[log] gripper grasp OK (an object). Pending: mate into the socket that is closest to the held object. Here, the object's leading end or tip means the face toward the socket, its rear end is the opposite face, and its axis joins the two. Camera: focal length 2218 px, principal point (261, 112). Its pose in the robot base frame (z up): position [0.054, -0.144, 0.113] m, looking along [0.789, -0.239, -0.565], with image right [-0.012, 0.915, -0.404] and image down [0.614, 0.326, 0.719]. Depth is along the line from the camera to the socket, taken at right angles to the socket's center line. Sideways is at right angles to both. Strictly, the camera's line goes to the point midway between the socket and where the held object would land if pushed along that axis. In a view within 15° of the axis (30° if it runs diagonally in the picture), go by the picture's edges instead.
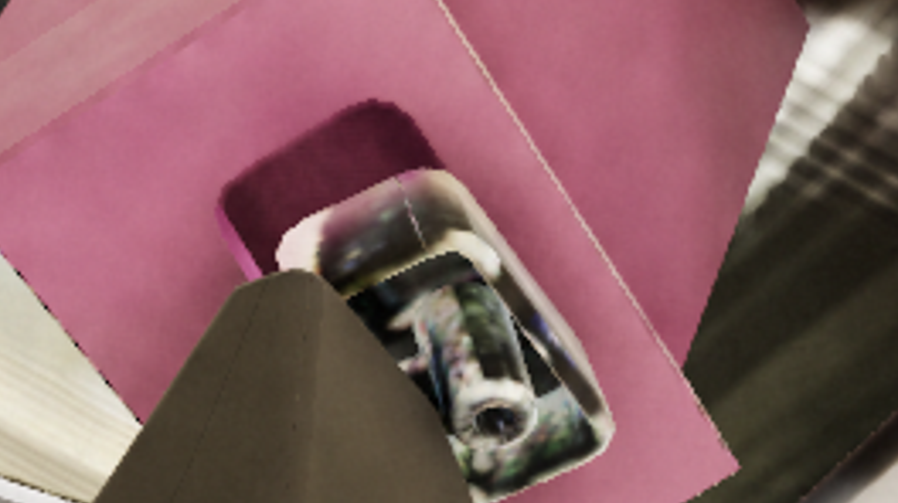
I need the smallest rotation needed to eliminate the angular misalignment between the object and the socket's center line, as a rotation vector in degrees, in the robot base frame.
[-3, -10, 5]
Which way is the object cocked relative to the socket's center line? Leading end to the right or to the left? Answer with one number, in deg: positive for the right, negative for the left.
7
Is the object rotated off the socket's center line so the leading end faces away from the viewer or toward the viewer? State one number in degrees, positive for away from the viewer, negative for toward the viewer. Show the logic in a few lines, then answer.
Leading end at (432, 297)
10 mm back along its center line: (463, 427)
If it were straight, that would be at (475, 395)
The difference has a component of 27.4 px away from the viewer
At about 16.3 px/mm, that's 27.4 / 16.3 = 1.7 mm
Its rear end leans asin(1.7 / 10) = 10° that way, so its leading end points toward the viewer
Final answer: -10
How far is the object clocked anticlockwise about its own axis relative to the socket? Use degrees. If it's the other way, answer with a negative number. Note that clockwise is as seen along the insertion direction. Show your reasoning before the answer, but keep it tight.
Across its leading end, its midline runs from (343, 341) to (522, 251)
Matched to the socket, that would run from (343, 341) to (522, 251)
So it's rolled about 0°
Final answer: 0
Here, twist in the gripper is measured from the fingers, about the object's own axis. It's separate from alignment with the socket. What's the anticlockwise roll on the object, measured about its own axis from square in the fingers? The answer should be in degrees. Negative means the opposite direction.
0
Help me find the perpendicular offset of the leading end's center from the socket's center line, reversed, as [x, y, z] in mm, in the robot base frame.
[0.4, -1.7, 1.3]
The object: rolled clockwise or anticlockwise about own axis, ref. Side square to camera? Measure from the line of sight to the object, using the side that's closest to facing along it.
anticlockwise
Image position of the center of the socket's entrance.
(378, 273)
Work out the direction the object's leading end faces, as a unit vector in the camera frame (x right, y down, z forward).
[-0.10, -0.60, 0.80]
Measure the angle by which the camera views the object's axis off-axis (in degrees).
43
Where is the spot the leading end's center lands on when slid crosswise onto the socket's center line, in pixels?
(393, 309)
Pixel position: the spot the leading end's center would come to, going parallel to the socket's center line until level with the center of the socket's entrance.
(416, 261)
